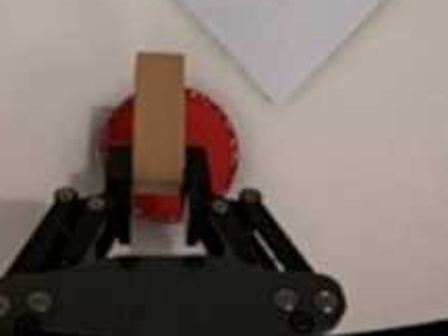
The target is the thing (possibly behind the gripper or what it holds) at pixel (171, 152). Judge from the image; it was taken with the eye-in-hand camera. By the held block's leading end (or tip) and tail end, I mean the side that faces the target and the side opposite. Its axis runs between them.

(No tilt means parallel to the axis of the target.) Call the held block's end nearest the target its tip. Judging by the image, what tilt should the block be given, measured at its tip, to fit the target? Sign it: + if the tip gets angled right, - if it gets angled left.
-5°
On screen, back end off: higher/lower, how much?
Higher, 8°
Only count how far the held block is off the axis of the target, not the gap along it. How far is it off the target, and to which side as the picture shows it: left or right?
12.4 mm to the left
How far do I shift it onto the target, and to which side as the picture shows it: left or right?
12.4 mm to the right
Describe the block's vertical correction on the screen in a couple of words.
Move it down
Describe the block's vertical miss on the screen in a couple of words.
Too far up
